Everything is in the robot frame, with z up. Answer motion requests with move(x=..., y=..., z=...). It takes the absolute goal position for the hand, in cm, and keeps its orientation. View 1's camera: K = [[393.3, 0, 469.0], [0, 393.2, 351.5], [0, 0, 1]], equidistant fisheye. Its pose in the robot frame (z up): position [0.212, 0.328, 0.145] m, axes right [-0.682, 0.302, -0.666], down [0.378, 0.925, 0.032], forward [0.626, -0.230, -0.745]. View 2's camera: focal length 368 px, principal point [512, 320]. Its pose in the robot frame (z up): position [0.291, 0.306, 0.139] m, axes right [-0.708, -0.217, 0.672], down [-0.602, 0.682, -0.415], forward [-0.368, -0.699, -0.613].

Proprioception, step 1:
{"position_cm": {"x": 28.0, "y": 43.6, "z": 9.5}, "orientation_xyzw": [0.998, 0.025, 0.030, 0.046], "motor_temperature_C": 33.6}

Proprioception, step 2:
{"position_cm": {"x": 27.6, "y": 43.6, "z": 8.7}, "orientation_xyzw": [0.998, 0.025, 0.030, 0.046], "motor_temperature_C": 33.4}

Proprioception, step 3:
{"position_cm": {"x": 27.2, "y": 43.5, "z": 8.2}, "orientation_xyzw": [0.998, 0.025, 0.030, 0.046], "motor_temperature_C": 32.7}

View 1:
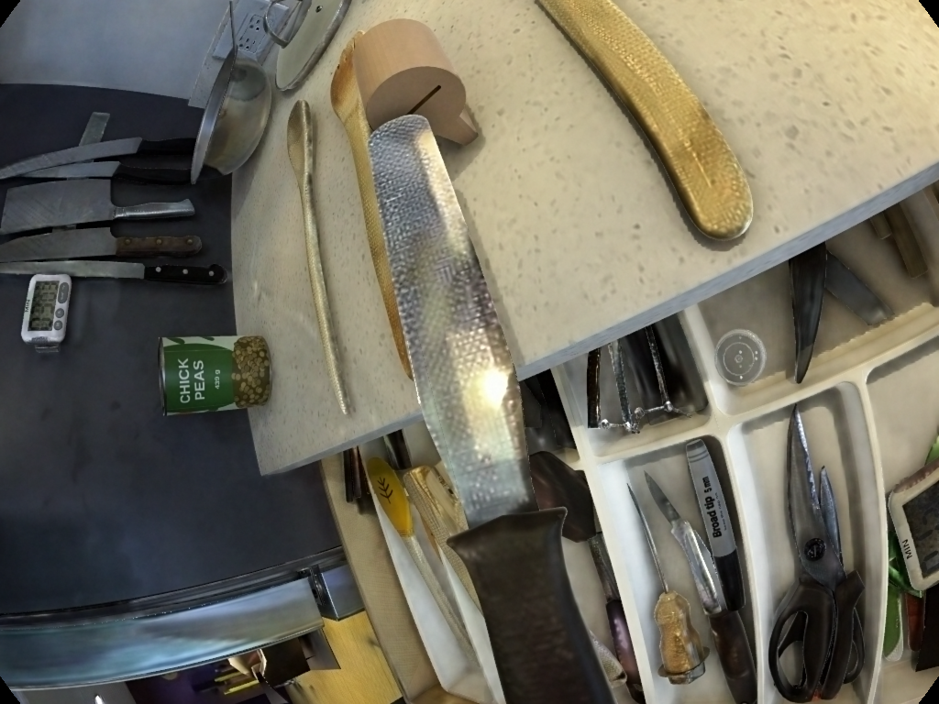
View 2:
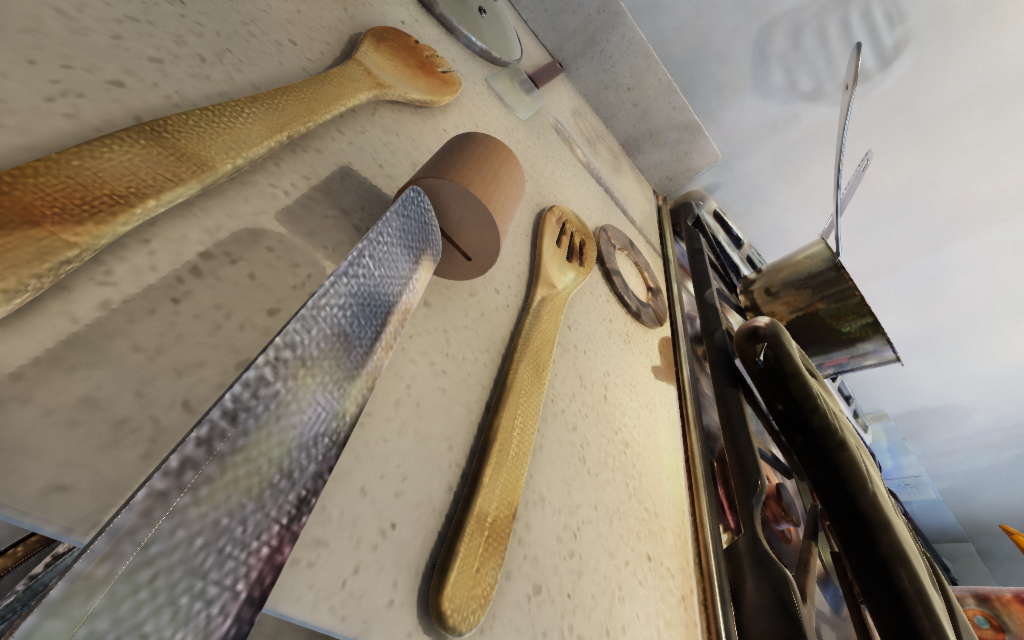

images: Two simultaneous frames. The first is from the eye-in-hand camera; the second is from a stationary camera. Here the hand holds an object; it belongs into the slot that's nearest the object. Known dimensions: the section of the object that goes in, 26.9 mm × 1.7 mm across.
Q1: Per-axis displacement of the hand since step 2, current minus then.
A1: {"x": -0.4, "y": -0.1, "z": -0.5}
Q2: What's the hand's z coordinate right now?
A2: 8.2 cm
